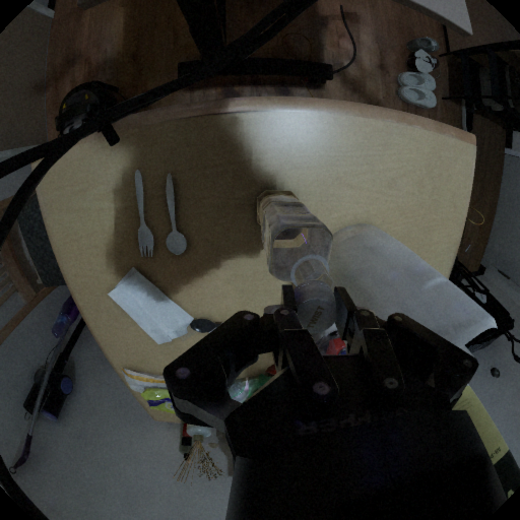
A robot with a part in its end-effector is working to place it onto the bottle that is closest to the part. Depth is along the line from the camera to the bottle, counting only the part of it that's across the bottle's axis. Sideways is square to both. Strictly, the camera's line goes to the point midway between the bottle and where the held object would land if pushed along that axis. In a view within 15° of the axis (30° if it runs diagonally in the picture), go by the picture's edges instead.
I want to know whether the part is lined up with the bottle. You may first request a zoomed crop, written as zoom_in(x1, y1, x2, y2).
zoom_in(270, 230, 380, 340)
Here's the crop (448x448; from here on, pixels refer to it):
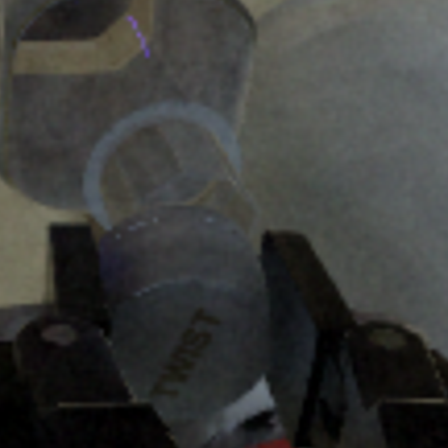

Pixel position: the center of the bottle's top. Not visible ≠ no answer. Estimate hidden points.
[192, 232]

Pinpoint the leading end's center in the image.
[171, 281]

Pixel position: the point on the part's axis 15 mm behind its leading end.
[181, 332]

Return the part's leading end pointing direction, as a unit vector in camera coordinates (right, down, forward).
[0.07, -0.42, 0.91]

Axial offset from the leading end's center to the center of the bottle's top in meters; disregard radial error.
0.0064 m

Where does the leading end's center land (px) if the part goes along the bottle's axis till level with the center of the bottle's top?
[162, 261]

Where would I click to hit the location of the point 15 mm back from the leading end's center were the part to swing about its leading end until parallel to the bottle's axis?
[193, 335]

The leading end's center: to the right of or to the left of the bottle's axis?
left

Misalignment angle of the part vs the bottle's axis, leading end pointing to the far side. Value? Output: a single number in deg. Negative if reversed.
6.2

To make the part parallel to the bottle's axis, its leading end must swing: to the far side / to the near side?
near side

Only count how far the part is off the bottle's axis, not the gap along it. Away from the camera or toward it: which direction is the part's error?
Away from the camera.

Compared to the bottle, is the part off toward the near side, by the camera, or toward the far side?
Toward the far side, 3.1 mm.

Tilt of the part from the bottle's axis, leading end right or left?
right
